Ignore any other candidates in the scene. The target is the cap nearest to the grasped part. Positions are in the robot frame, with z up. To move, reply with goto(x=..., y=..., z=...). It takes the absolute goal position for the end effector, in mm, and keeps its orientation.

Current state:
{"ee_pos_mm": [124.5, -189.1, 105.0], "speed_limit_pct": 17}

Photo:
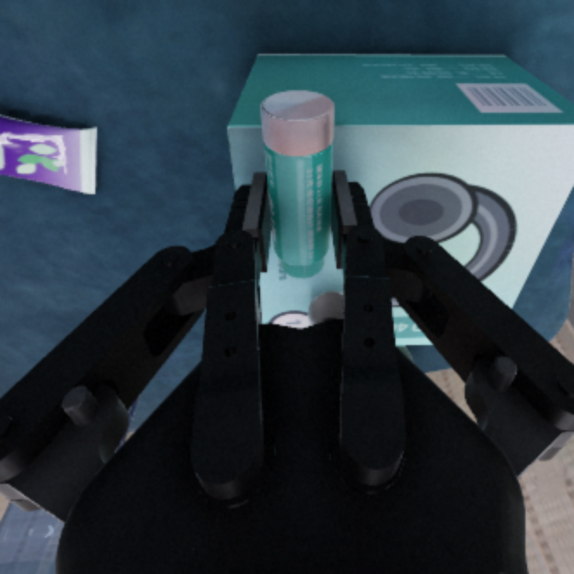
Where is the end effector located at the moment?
[124.5, -189.1, 105.0]
